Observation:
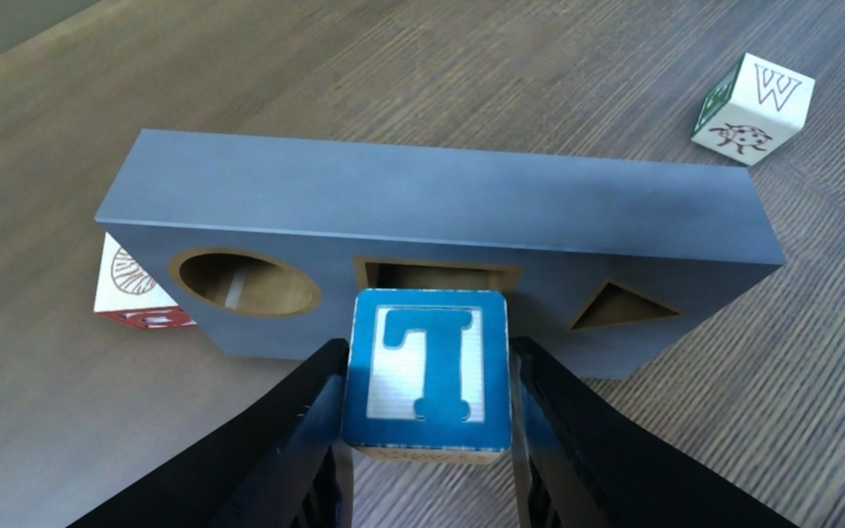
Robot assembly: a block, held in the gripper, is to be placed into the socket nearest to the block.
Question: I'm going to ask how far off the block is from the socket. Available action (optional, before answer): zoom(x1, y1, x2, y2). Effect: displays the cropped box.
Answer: zoom(300, 168, 660, 528)
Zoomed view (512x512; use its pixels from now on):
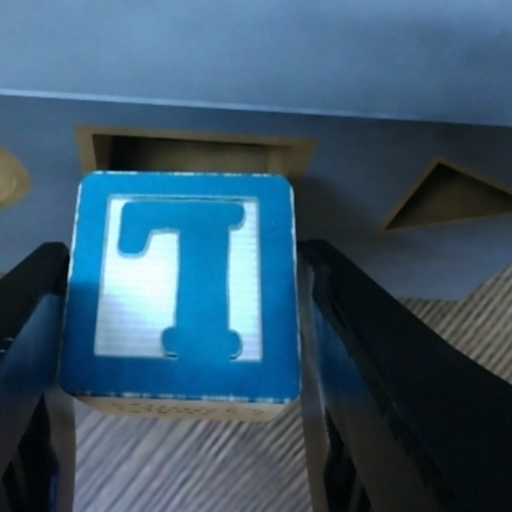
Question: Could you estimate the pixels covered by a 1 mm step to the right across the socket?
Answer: 5.7
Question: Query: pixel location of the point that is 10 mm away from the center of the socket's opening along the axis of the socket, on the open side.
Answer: (187, 239)
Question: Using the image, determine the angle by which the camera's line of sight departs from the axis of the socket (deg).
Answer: 63.1
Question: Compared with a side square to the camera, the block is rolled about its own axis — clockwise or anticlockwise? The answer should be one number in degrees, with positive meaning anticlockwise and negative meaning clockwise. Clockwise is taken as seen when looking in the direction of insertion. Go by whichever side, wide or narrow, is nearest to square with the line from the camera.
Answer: +2.2
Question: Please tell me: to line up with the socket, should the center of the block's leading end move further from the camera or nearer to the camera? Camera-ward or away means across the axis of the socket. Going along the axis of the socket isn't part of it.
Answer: further
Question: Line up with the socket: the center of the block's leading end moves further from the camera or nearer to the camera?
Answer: further
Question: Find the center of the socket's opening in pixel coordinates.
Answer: (189, 186)
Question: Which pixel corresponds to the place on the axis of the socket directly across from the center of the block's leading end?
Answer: (188, 219)
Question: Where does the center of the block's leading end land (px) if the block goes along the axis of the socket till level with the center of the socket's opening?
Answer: (189, 174)
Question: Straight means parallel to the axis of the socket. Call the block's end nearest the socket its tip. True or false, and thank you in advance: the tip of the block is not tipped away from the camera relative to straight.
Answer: True
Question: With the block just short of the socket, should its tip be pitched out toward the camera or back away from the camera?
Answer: Back away from the camera
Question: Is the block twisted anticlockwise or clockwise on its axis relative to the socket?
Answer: anticlockwise
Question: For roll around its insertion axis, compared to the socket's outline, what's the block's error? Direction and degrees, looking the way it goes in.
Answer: Counterclockwise 4.6°
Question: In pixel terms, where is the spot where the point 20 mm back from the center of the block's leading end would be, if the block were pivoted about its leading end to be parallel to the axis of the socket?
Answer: (182, 333)
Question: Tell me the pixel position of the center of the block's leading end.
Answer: (188, 209)
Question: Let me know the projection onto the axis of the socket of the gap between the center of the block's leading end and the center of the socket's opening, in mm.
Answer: 6.4
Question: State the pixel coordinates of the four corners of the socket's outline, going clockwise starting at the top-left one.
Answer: (91, 133), (299, 146), (266, 227), (103, 217)
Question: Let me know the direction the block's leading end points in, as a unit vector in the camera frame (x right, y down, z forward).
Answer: [0.04, -0.88, 0.47]
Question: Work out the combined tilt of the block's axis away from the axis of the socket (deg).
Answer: 3.4
